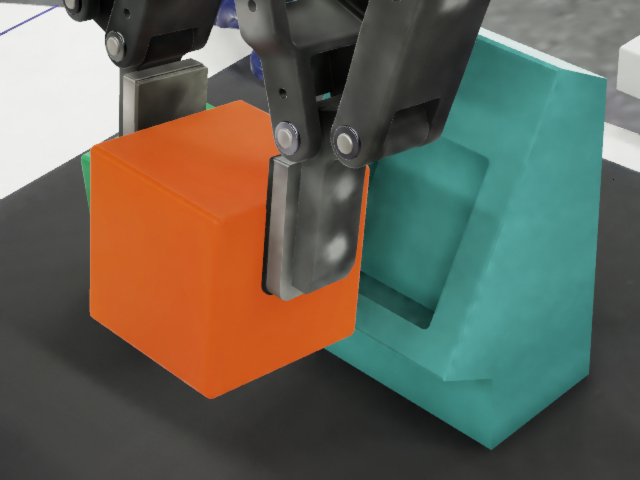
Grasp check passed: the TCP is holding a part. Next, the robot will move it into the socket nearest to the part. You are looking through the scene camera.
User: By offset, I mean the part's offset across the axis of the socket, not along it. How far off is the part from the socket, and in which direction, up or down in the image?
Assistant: 3 mm down

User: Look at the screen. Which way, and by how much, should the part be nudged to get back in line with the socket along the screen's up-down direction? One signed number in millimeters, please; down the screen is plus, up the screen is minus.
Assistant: -3 mm

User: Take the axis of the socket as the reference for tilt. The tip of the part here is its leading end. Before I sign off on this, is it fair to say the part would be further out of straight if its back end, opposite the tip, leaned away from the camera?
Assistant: Yes

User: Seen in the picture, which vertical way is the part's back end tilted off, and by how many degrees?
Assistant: Down, 19.3°

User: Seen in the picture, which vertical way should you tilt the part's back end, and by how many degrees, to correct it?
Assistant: Up, 19.3°

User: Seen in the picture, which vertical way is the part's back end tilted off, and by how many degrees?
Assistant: Down, 19.3°

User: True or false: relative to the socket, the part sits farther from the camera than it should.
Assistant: True
